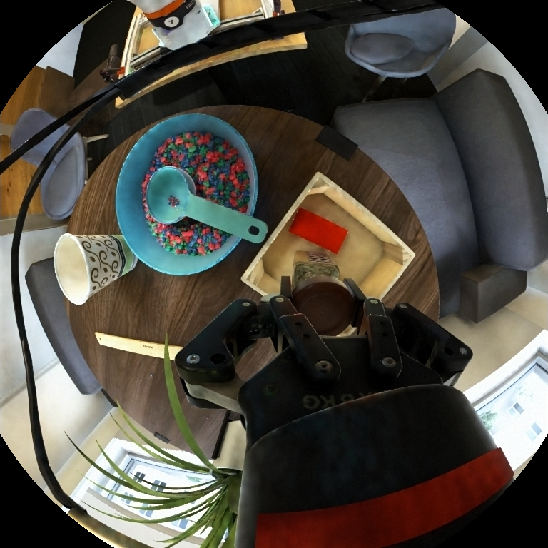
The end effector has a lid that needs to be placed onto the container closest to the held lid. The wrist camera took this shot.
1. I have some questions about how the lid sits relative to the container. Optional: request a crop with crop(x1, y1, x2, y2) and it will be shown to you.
crop(270, 250, 370, 350)
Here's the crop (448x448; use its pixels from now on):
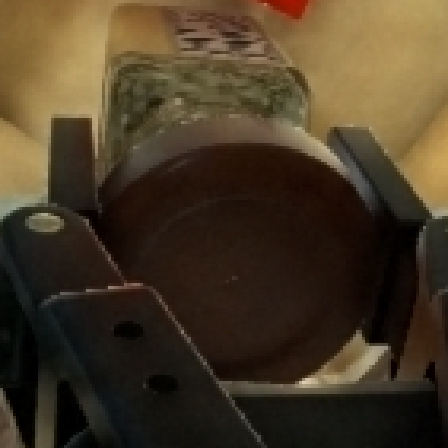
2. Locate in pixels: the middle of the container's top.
(211, 211)
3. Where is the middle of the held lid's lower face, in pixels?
(224, 248)
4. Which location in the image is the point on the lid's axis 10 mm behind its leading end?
(233, 281)
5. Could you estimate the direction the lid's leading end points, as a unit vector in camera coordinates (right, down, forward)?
[0.06, -0.36, 0.93]
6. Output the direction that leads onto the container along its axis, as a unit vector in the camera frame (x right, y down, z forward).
[0.09, -0.25, 0.96]
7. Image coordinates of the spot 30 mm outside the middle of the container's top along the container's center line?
(230, 282)
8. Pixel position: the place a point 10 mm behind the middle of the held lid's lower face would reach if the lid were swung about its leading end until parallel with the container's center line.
(231, 274)
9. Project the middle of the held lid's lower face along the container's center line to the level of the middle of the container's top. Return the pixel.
(211, 200)
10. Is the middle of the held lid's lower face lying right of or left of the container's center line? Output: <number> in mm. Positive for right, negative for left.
0.5
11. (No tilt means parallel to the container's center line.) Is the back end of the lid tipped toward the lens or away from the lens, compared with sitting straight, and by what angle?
Away from the lens, 7°
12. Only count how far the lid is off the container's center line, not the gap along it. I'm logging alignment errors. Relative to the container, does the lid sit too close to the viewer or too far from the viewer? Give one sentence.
It sits too close to the viewer.
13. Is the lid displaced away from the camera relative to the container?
No
